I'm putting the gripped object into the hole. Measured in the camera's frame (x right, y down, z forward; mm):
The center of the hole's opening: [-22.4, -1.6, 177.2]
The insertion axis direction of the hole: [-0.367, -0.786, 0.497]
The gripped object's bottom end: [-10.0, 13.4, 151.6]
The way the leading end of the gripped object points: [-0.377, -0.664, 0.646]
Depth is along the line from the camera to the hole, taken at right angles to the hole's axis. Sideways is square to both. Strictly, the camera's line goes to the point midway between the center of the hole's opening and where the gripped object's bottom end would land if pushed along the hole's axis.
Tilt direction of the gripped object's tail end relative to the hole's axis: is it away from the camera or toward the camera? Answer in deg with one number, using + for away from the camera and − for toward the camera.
-11

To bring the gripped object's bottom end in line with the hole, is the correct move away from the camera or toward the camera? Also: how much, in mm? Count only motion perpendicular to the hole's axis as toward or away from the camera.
13 mm away

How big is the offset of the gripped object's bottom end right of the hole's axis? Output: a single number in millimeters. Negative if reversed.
3
